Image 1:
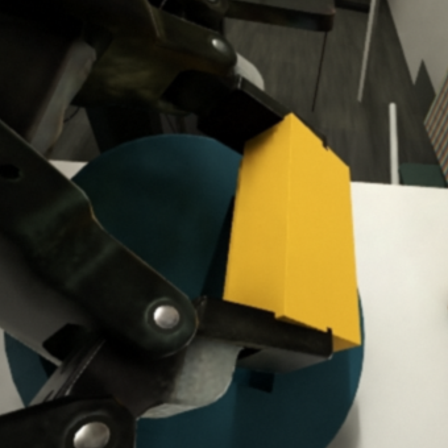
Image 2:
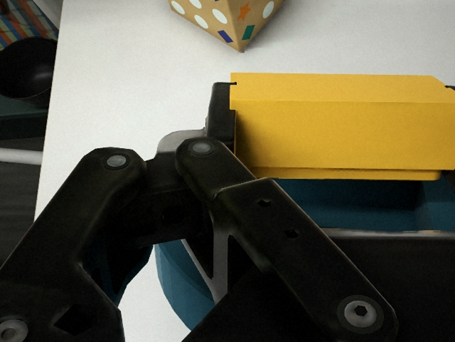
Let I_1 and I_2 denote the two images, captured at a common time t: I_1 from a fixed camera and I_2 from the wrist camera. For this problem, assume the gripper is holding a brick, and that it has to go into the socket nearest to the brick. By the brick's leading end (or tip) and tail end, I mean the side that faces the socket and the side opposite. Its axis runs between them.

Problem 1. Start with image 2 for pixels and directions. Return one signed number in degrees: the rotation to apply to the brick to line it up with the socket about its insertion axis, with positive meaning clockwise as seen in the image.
9
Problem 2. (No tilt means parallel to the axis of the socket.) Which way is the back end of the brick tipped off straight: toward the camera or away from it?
The back end is tipped away from the camera.
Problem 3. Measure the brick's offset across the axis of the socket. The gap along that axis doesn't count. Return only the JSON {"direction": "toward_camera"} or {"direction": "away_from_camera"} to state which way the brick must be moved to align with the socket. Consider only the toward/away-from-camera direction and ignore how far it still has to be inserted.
{"direction": "away_from_camera"}
